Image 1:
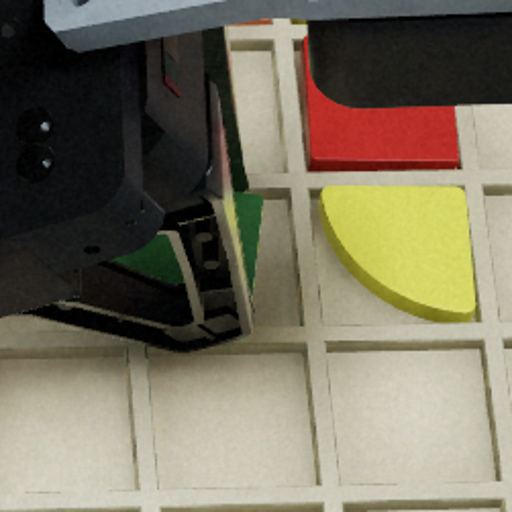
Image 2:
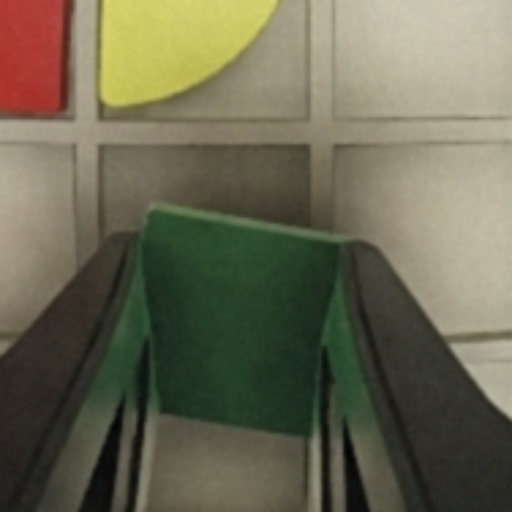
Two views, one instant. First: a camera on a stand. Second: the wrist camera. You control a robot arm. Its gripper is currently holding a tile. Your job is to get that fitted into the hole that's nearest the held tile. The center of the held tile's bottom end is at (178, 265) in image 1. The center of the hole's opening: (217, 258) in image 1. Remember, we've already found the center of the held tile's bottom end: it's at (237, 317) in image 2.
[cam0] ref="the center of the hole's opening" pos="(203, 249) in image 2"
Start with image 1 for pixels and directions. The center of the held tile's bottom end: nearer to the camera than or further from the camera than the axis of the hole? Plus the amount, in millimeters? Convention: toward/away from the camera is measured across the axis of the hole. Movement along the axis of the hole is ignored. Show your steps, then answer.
Image 1: leading end at (178, 265), hole at (217, 258)
Image 2: leading end at (237, 317), hole at (203, 249)
Let g be the gap along the axis, d the offset away from image 1's camera, and s the offset to the right in image 1
s ≈ -6.1 mm
In image 1 it looks -2.5 mm out along the axis: 0.51 g + 0.86 d + 0.01 s = -2.5
In image 2 it looks 6.1 mm across the axis (right is positive): -1.0 d - 0.02 s = 6.1
Solving: g = 5.3 mm, d = -6.0 mm
Final answer: 6.0 mm nearer
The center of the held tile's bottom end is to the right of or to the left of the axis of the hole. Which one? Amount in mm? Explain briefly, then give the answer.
Leading end at (178, 265), hole at (217, 258)
Gap along the axis ≈ 5.3 mm
Pushed straight in, it lands at (175, 281)
Its miss has a component of 36.9 px to the left
Scale that way ≈ 6.04 px/mm
Offset = 36.9 / 6.04 = 6.1 mm
Final answer: 6.1 mm left
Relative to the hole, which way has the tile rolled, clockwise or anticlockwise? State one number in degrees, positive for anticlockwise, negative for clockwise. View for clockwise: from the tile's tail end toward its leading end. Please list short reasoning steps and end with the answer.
Across its leading end, its midline runs from (102, 255) to (254, 274)
Matched to the hole, that would run from (102, 268) to (254, 262)
So it's rolled about 11° clockwise
Final answer: -11
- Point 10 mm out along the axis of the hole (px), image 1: (224, 227)
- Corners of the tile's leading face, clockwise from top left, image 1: (111, 190), (262, 209), (246, 341), (93, 322)
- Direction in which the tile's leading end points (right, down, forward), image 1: [-0.04, 0.48, 0.87]
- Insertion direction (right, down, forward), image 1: [-0.07, 0.49, 0.87]
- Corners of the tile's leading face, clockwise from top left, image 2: (152, 199), (359, 237), (318, 424), (120, 389)
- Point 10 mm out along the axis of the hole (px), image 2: (198, 267)
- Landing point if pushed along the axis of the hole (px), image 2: (238, 305)
